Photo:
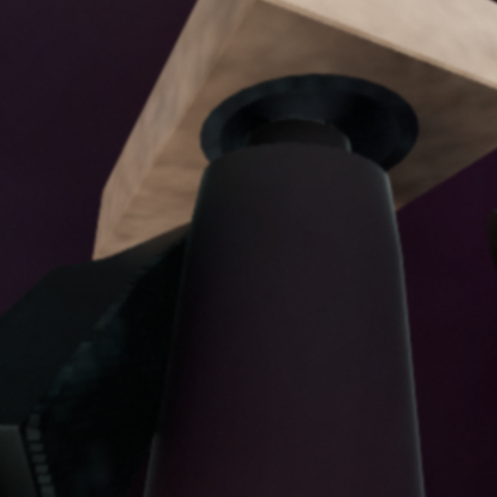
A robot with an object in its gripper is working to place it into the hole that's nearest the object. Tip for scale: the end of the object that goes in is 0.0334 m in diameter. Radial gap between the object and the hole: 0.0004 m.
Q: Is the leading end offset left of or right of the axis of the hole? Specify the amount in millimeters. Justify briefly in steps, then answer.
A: Leading end at (297, 141), hole at (309, 143)
Gap along the axis ≈ 3.0 mm
Pushed straight in, it lands at (296, 127)
Its miss has a component of 12.1 px left
Scale that way ≈ 5.36 px/mm
Offset = 12.1 / 5.36 = 2.3 mm
So: left, 2.3 mm
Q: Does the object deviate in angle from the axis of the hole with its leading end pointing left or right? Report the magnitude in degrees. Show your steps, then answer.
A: Leading end at (297, 141)
50 mm back along its center line: (288, 459)
If it were straight, that would be at (314, 459)
The difference has a component of 26.6 px left
At about 7.38 px/mm, that's 26.6 / 7.38 = 3.6 mm
Its tail end leans asin(3.6 / 50) = 4° that way, so its leading end points right
So: right, 4°
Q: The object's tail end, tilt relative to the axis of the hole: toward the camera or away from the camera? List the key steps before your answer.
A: If it were straight, the object would be seen about 58° from end-on
It's seen about 62° from end-on
Its tail end leans 62 - 58 = 4° away from the camera, so its leading end points toward the camera
So: away
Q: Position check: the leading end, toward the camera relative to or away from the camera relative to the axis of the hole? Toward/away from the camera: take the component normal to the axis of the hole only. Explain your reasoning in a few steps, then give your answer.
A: Leading end at (297, 141), hole at (309, 143)
Gap along the axis ≈ 3.0 mm
Pushed straight in, it lands at (296, 127)
Its miss has a component of 16.9 px toward the camera
Scale that way ≈ 2.91 px/mm
Offset = 16.9 / 2.91 = 5.8 mm
So: toward
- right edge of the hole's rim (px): (399, 138)
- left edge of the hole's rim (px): (220, 149)
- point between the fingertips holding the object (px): (350, 226)
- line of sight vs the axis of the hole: 58°
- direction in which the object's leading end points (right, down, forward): [0.02, -0.90, 0.43]
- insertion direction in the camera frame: [-0.05, -0.87, 0.49]
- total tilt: 6°
